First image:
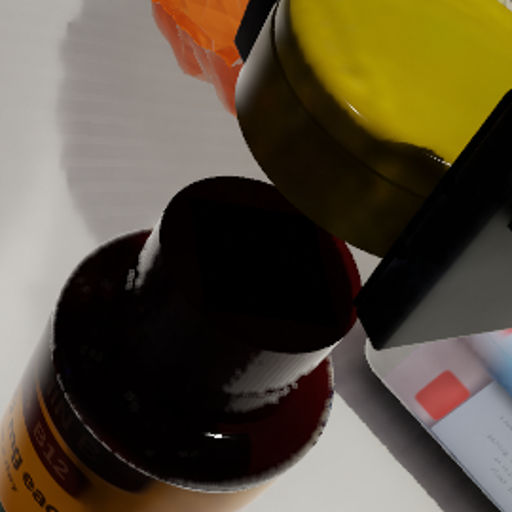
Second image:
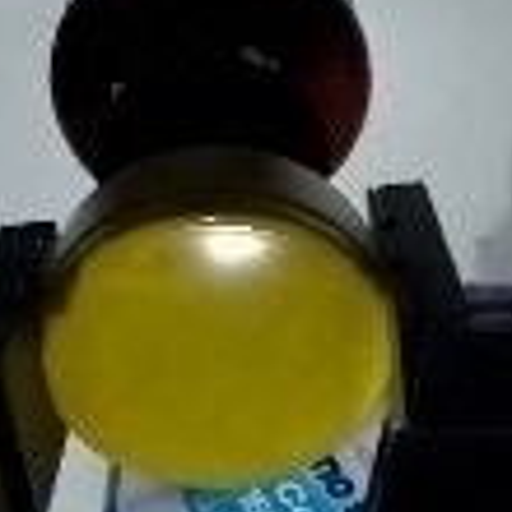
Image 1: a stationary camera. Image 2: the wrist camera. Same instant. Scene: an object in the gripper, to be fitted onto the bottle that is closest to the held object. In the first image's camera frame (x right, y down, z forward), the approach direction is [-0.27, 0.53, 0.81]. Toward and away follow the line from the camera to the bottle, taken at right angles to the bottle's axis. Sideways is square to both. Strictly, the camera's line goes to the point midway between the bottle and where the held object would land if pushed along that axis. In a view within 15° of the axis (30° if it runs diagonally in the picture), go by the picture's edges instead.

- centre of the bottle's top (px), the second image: [211, 163]
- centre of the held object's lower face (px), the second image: [216, 289]
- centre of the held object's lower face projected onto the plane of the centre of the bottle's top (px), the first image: [287, 258]
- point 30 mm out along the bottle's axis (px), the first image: [370, 114]
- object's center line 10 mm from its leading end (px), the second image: [217, 339]
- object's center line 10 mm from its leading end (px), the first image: [422, 86]
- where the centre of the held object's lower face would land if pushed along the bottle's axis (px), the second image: [216, 190]
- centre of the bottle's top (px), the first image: [262, 259]
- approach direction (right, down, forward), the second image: [-0.05, -0.52, 0.85]
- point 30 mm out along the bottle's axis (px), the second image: [211, 283]
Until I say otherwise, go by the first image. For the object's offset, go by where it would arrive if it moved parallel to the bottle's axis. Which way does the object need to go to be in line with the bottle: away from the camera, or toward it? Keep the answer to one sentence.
It needs to go toward the camera.
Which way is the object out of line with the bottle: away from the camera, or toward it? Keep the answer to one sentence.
It is out of line away from the camera.
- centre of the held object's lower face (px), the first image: [376, 143]
